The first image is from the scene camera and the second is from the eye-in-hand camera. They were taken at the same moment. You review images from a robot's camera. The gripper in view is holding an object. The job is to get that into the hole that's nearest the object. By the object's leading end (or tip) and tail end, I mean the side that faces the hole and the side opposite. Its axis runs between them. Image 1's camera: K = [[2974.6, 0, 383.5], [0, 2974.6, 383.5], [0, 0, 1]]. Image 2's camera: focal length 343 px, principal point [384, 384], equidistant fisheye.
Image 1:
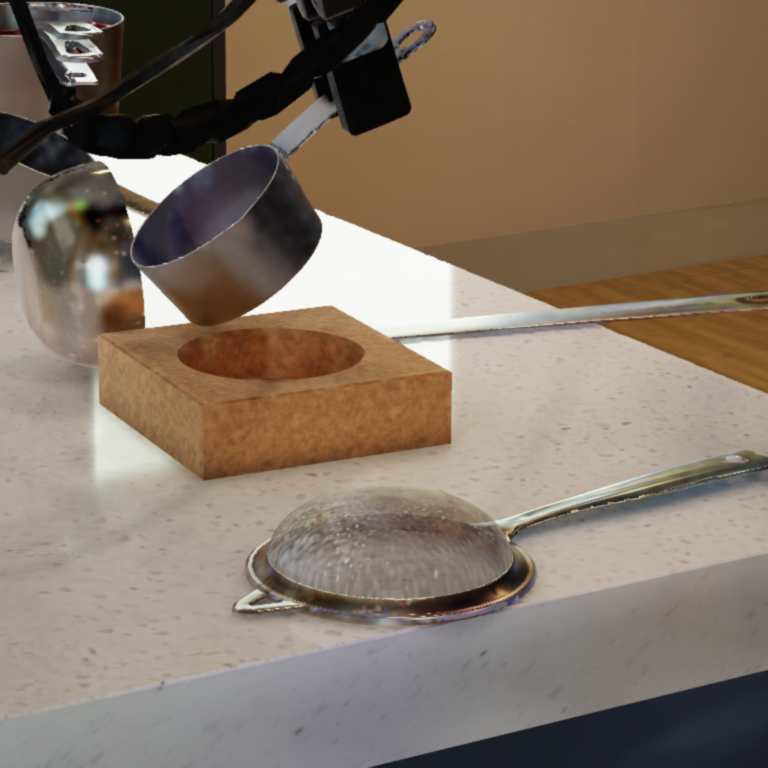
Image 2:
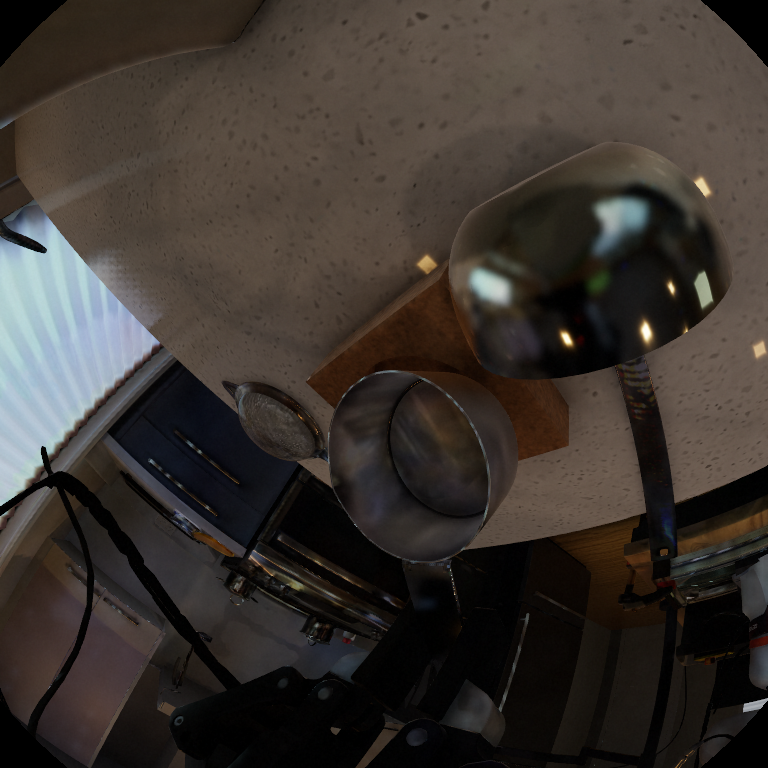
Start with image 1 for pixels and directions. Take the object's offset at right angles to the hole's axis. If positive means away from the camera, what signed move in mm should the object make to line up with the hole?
-16.5 mm

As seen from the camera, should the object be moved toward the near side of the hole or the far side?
near

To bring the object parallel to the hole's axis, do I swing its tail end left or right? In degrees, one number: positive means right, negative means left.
35

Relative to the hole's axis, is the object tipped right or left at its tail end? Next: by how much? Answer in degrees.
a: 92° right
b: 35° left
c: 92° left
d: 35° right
b

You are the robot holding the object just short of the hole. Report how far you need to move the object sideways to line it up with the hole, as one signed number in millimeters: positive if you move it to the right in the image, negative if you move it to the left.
+4.6 mm

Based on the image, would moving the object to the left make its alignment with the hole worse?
Yes

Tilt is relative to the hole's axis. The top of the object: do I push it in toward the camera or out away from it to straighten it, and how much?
Out away from the camera, 12 degrees
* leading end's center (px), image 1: [255, 271]
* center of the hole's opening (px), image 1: [271, 353]
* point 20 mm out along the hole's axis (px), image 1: [271, 289]
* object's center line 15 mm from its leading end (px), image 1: [227, 235]
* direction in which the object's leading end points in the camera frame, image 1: [0.56, 0.72, 0.42]
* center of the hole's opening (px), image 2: [424, 413]
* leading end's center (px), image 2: [446, 448]
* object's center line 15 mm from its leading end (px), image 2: [420, 461]
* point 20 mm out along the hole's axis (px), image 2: [408, 452]
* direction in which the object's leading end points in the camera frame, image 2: [0.65, -0.09, 0.75]
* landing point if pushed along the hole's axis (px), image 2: [461, 404]
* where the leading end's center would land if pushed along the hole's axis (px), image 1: [256, 338]

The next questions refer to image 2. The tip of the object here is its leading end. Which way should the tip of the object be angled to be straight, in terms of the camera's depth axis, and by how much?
Toward the camera, 27°

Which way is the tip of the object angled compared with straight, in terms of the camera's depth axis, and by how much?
Away from the camera, 27°
